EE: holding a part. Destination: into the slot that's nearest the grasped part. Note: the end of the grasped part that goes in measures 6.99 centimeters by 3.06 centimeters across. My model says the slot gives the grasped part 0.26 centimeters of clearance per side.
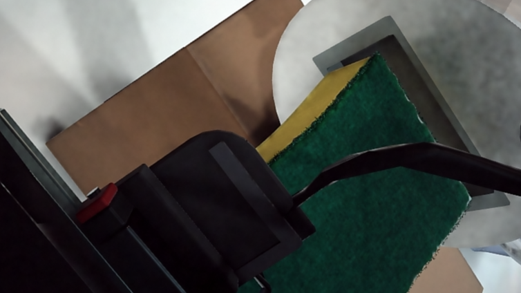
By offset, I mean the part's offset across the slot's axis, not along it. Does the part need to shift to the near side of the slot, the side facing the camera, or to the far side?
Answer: far
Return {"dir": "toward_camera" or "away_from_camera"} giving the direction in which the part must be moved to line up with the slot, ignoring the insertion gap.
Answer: {"dir": "away_from_camera"}
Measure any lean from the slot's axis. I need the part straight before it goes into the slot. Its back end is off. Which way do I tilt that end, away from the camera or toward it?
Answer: Toward the camera.
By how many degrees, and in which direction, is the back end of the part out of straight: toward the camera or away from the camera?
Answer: 7.6°, away from the camera
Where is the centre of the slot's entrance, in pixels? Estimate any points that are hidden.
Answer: (408, 128)
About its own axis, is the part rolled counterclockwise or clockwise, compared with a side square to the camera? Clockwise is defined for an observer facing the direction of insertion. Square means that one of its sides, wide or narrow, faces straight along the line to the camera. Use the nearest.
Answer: Clockwise
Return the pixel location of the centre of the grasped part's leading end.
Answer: (401, 131)
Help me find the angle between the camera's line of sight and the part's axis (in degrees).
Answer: 49.4
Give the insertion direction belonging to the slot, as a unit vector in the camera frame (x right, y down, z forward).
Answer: [0.49, -0.52, 0.70]
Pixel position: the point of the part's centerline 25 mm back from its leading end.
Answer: (367, 171)
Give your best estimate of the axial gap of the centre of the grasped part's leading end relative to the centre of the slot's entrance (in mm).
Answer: 4.9
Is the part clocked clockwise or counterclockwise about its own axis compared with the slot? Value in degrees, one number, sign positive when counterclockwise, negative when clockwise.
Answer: 0.0
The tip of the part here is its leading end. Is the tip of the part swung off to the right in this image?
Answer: Yes.
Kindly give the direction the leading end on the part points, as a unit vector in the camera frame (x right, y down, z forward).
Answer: [0.60, -0.55, 0.58]
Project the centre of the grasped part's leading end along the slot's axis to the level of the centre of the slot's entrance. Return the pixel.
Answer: (405, 124)
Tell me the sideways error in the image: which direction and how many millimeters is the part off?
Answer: Left, 1.5 mm
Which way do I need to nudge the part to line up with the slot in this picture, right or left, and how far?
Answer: Right, 1.5 mm
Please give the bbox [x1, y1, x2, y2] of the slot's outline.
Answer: [324, 33, 495, 207]
